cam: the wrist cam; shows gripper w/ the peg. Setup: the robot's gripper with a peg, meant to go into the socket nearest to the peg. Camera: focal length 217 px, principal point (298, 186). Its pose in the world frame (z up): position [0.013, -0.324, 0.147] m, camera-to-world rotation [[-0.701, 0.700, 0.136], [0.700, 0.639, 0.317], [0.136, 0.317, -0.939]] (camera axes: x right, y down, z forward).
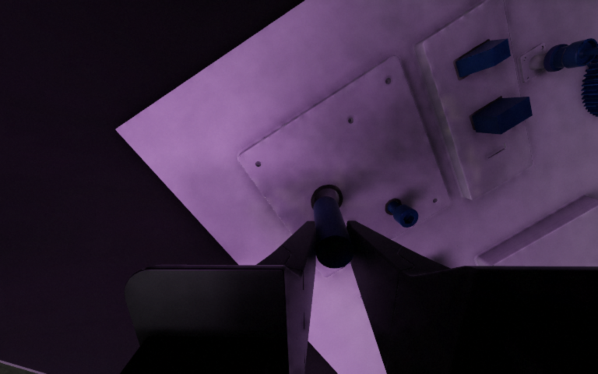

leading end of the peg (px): (325, 207)
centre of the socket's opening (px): (326, 200)
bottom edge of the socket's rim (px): (326, 212)
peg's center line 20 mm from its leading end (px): (328, 221)
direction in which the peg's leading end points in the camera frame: [0.04, -0.29, 0.96]
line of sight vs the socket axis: 27°
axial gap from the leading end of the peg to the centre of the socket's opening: 7 mm
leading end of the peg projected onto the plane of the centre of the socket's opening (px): (323, 203)
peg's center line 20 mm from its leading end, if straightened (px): (335, 222)
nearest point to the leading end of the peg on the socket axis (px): (329, 204)
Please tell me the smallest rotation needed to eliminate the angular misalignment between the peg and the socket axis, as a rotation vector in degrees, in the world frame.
[-8, -6, 0]
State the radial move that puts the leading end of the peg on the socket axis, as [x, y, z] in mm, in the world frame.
[-3.3, 0.2, 0.0]
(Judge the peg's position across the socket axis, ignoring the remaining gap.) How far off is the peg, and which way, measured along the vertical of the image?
2 mm toward the bottom
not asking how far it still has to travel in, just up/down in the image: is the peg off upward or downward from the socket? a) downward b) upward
a
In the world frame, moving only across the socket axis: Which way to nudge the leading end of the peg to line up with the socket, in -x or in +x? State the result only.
-x
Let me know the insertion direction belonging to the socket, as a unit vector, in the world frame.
[0.00, 0.00, -1.00]
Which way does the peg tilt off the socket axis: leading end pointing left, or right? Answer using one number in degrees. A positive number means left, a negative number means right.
-10
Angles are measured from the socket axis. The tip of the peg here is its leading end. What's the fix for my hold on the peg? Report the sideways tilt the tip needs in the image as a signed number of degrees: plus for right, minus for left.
-10°
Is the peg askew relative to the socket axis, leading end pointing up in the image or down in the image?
down
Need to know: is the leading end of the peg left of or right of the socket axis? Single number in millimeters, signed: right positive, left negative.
-2
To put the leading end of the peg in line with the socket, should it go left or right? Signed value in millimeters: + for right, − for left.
2
